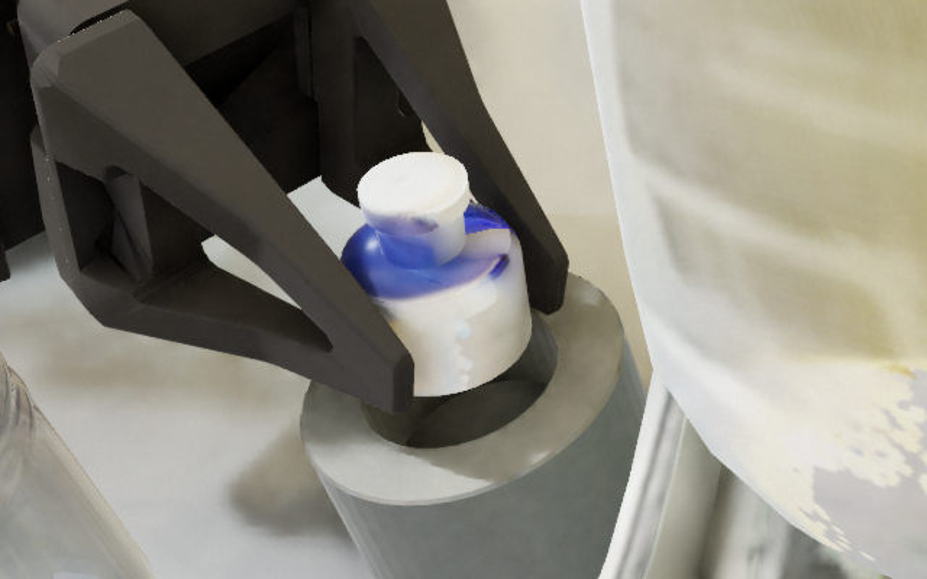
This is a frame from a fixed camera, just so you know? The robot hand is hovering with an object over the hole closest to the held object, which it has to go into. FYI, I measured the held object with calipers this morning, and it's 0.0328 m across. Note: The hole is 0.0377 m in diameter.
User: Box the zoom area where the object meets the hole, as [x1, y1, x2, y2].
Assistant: [280, 130, 680, 530]
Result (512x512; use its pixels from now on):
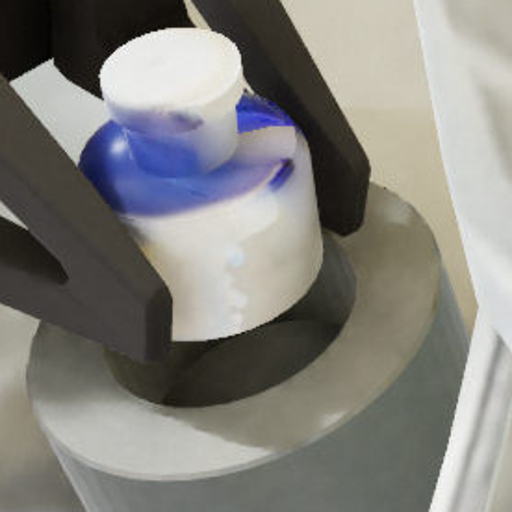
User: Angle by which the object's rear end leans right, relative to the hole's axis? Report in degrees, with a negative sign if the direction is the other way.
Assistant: 9
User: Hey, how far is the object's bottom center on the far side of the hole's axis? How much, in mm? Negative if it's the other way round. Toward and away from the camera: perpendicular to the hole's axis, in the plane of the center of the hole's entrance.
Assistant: 0.2
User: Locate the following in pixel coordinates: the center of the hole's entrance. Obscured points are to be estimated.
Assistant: (228, 311)
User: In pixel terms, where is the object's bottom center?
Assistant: (207, 262)
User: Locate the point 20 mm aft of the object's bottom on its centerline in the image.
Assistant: (183, 148)
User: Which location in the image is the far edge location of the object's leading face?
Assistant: (178, 196)
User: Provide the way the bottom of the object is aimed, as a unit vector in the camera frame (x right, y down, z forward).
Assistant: [0.15, 0.77, 0.61]
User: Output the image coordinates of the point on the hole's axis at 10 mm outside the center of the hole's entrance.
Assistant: (206, 260)
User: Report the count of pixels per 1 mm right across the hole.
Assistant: 7.0
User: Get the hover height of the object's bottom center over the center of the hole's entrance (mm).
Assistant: 9.4
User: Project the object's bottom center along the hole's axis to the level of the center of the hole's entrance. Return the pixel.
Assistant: (228, 310)
